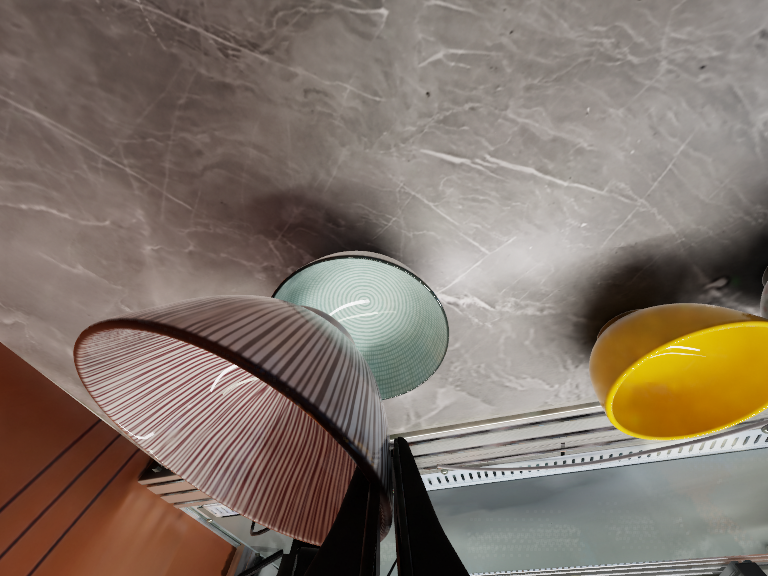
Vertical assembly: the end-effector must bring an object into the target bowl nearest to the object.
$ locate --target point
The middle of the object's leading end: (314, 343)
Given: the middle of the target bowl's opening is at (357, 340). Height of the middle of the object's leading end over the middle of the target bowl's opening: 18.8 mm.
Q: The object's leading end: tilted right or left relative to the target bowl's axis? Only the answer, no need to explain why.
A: Right
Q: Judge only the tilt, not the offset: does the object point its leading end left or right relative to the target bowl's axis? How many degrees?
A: 13.6° right
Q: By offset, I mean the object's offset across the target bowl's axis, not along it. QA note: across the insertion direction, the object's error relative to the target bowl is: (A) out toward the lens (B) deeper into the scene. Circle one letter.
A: A
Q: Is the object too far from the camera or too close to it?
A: Too close to the camera, by 7.3 mm.
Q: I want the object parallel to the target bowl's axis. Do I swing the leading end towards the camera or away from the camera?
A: Away
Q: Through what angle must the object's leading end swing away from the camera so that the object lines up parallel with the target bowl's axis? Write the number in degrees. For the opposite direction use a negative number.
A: 5.7
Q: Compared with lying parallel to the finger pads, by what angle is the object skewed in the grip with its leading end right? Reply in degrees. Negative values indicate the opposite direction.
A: 16.6
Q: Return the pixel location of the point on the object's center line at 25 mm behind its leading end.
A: (286, 379)
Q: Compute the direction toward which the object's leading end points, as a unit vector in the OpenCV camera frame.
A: [0.28, -0.48, 0.83]
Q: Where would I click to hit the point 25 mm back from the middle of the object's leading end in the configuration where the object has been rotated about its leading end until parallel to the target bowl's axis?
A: (299, 380)
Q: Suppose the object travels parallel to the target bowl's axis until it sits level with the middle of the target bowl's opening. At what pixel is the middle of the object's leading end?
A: (323, 322)
